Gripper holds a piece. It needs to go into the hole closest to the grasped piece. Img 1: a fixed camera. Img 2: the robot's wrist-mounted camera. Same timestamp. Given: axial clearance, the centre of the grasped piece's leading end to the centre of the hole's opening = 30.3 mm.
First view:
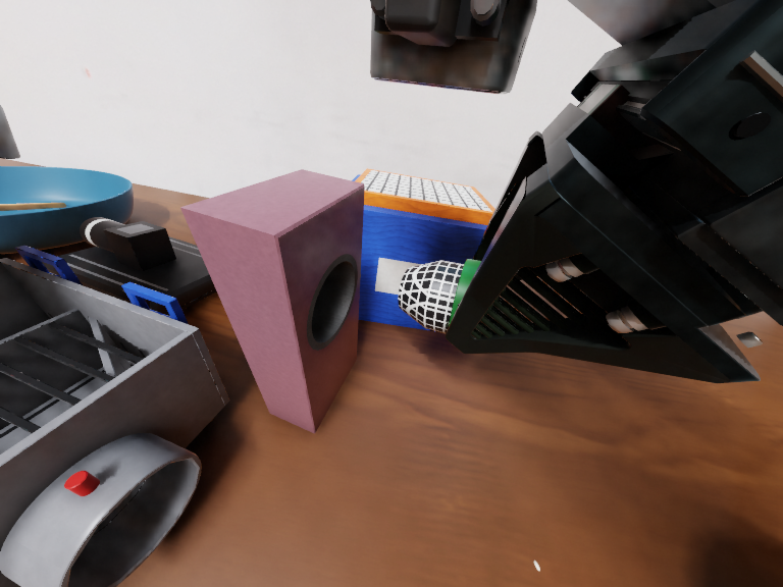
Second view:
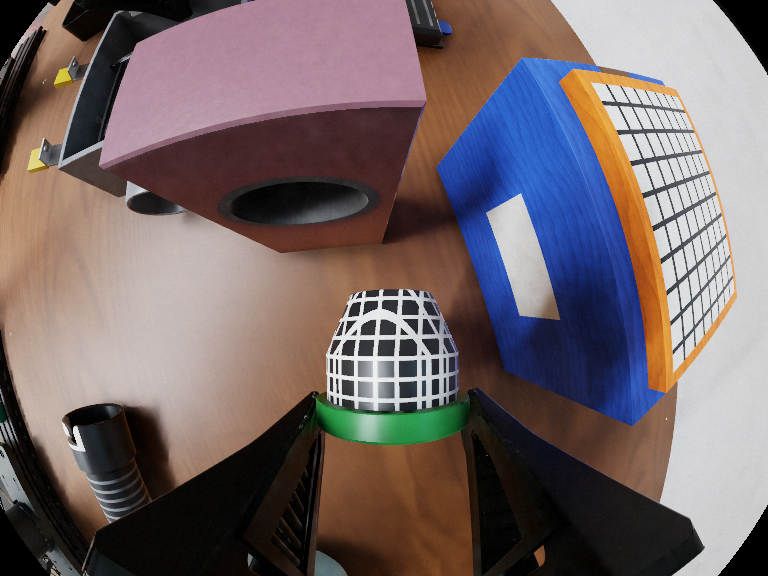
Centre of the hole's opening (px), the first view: (336, 302)
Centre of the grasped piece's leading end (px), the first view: (405, 288)
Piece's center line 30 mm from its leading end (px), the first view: (458, 300)
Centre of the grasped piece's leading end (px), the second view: (391, 295)
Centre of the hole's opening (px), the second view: (298, 207)
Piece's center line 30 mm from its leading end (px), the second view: (392, 395)
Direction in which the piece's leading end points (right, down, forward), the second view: [-0.01, -0.99, 0.17]
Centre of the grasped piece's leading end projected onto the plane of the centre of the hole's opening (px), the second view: (382, 198)
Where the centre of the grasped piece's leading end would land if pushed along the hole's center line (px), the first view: (358, 273)
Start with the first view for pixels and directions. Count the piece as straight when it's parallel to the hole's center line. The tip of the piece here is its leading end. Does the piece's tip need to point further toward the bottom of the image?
No
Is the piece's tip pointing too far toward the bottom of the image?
Yes
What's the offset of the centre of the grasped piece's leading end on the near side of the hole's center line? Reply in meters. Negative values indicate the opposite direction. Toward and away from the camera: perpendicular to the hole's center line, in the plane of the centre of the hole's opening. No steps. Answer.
-0.0187
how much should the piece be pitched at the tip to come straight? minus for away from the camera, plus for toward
+9°
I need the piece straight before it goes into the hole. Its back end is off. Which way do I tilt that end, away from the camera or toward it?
Away from the camera.
